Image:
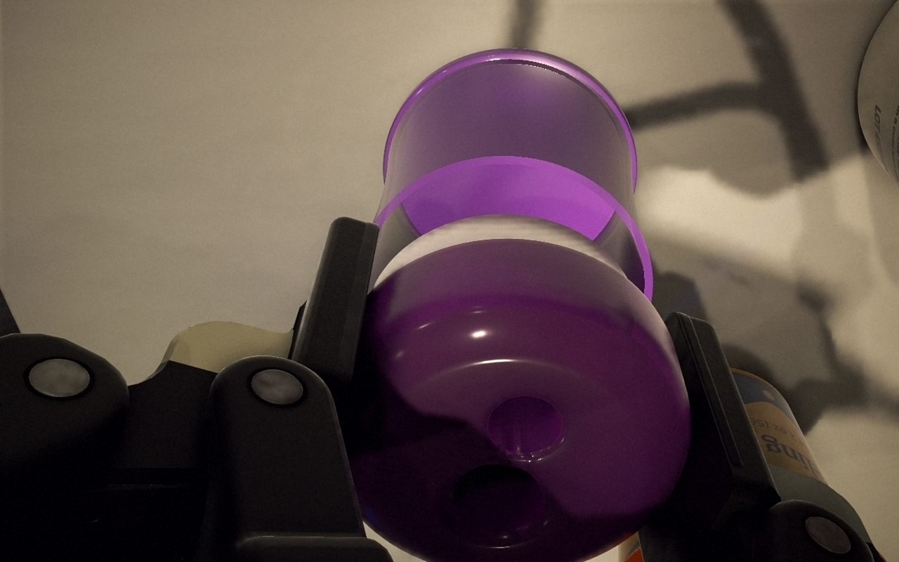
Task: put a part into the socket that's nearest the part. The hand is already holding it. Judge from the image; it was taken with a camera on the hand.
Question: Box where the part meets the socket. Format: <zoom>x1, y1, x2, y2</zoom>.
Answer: <zoom>170, 22, 710, 562</zoom>
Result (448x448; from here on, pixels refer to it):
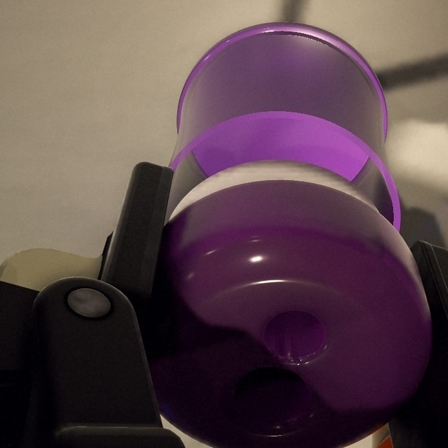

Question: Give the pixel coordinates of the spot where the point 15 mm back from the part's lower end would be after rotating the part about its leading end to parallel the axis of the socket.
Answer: [272, 315]

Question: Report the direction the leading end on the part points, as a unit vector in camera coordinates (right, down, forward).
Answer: [0.02, -0.52, 0.85]

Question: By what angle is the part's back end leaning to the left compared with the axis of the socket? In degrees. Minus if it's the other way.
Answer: -3

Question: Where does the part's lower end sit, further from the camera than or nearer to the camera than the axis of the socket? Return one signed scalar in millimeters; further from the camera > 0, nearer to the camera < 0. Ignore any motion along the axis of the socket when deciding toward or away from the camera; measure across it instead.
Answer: 3.7

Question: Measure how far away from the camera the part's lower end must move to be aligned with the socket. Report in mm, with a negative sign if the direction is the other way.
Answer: -3.7

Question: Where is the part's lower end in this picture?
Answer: [274, 260]

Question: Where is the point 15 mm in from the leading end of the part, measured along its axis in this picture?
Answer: [277, 315]

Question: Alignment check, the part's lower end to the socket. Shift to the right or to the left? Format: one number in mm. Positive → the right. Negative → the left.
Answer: 0.1

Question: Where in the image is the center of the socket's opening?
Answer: [276, 223]

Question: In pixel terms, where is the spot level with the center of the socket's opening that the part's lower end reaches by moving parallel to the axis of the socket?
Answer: [275, 240]

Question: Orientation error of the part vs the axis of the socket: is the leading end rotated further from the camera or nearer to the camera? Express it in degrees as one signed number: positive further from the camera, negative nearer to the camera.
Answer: 0

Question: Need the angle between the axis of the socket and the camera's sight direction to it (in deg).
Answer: 32
